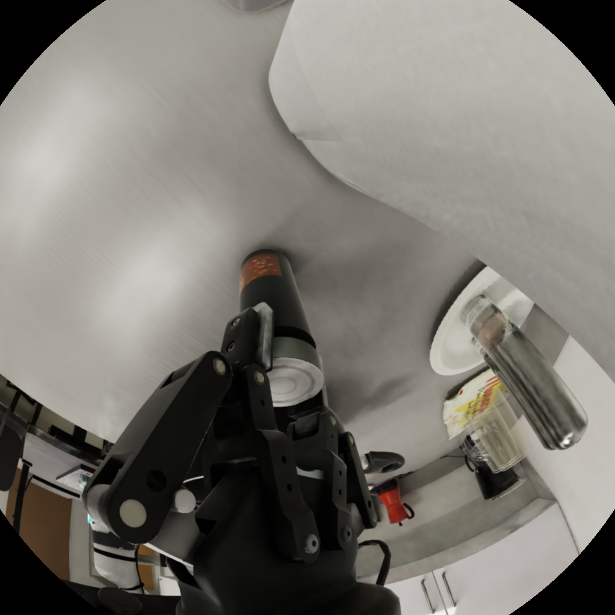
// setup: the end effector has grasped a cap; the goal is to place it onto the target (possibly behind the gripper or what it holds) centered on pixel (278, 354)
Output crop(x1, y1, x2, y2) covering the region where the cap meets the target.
crop(210, 280, 340, 410)
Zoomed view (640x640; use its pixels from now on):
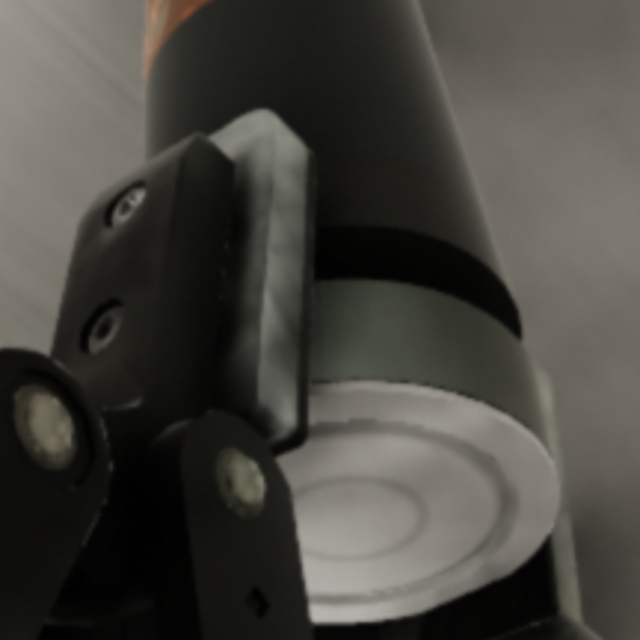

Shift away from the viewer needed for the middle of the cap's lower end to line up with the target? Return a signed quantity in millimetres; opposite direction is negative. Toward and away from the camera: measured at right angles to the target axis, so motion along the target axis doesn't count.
0
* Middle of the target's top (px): (336, 367)
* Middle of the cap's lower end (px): (343, 417)
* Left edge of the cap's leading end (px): (149, 434)
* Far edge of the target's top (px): (356, 479)
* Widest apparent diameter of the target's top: 379 px
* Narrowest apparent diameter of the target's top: 252 px
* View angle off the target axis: 48.4 degrees
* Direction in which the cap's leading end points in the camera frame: [-0.12, -0.62, 0.77]
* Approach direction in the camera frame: [-0.21, -0.60, 0.77]

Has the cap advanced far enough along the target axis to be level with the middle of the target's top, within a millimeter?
No
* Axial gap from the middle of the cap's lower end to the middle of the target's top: 7 mm
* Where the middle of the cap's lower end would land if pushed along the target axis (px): (335, 368)
